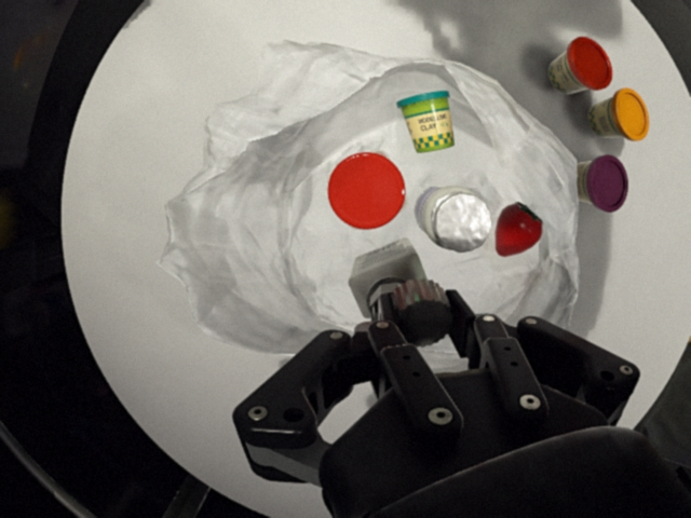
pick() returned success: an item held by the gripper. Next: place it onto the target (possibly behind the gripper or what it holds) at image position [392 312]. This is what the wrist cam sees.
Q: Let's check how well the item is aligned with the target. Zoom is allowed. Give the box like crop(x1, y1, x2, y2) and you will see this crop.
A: crop(340, 230, 480, 370)
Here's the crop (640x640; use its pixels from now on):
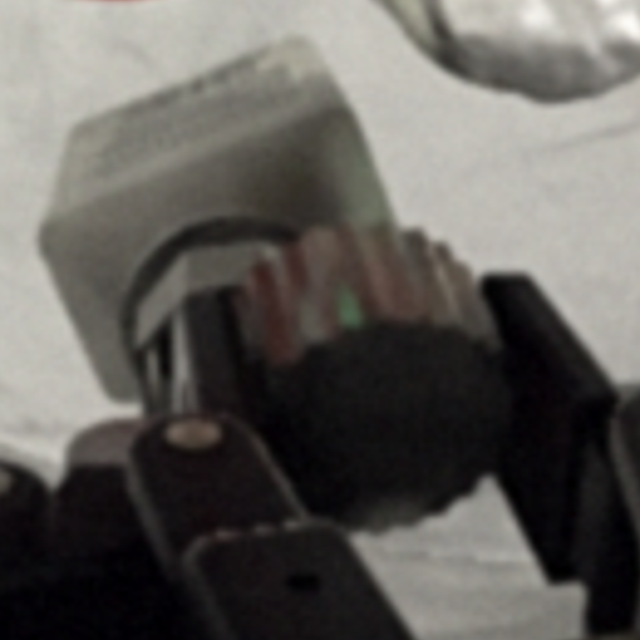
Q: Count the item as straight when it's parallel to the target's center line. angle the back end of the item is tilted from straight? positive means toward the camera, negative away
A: -14°
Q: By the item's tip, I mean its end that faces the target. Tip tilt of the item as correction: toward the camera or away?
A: As correction, the tip should be tilted 14° away from the camera.
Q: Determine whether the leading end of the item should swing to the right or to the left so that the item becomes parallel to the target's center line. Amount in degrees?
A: right, 1 degree
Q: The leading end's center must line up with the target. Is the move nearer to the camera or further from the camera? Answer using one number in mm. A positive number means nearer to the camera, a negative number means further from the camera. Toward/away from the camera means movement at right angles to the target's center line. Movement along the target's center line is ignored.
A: -6.4
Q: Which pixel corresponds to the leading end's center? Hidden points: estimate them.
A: [351, 335]
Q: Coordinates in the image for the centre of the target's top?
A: [239, 379]
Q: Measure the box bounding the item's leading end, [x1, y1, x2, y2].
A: [216, 219, 483, 440]
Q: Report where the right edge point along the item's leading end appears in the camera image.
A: [483, 305]
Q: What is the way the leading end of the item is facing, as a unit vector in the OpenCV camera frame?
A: [0.02, -0.46, 0.89]
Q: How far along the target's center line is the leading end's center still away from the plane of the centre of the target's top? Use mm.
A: 8.4 mm
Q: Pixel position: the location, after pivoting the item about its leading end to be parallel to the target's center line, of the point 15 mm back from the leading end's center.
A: [367, 387]
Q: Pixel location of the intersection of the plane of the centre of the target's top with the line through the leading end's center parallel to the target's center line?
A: [344, 310]
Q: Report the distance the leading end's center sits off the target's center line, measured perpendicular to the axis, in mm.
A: 16.0 mm
